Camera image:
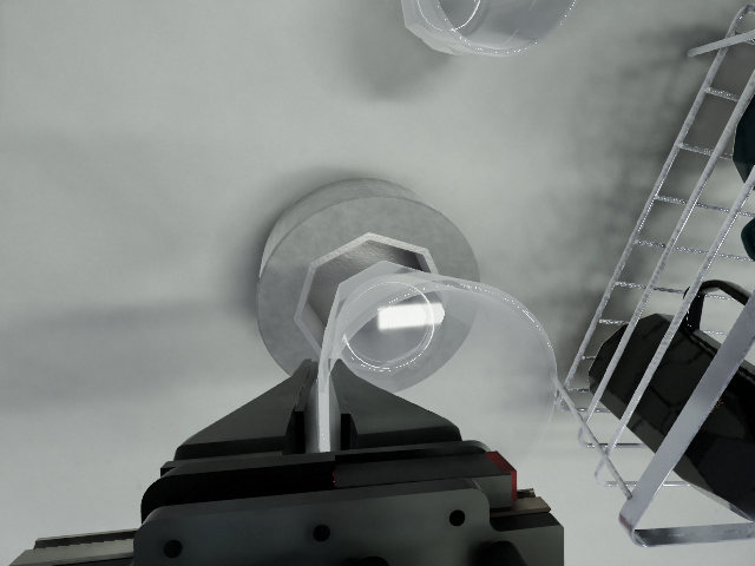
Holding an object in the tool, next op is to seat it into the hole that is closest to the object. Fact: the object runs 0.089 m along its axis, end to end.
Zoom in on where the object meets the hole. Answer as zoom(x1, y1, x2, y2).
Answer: zoom(200, 110, 550, 460)
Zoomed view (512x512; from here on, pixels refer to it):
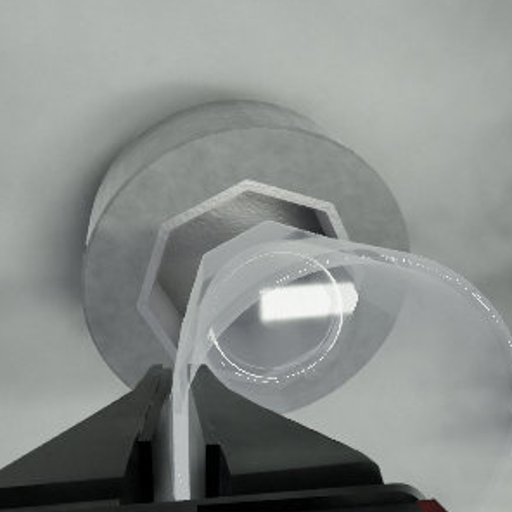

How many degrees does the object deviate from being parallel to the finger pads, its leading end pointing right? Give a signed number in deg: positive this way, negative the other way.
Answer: -3

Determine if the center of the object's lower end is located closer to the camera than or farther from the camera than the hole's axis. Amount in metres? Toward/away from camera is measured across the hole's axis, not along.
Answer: Farther, 0.0066 m

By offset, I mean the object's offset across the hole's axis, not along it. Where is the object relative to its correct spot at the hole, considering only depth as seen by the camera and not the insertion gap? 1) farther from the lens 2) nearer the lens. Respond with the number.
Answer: 1

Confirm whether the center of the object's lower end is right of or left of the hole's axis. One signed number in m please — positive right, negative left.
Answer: +0.0042

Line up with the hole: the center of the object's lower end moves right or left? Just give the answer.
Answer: Left

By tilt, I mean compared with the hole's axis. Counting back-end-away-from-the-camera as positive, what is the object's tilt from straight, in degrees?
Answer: -10 degrees

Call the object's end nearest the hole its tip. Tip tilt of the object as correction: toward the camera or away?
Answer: As correction, the tip should be tilted 10° toward the camera.

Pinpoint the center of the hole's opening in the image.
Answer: x=253, y=290

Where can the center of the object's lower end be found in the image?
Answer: x=273, y=308

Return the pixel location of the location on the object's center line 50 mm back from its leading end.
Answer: x=309, y=363

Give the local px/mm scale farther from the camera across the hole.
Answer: 2.3

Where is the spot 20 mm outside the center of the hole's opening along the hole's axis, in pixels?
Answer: x=264, y=317

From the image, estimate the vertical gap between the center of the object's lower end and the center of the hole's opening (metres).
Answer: 0.0065 m

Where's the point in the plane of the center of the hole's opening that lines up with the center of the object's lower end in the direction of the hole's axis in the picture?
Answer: x=270, y=300
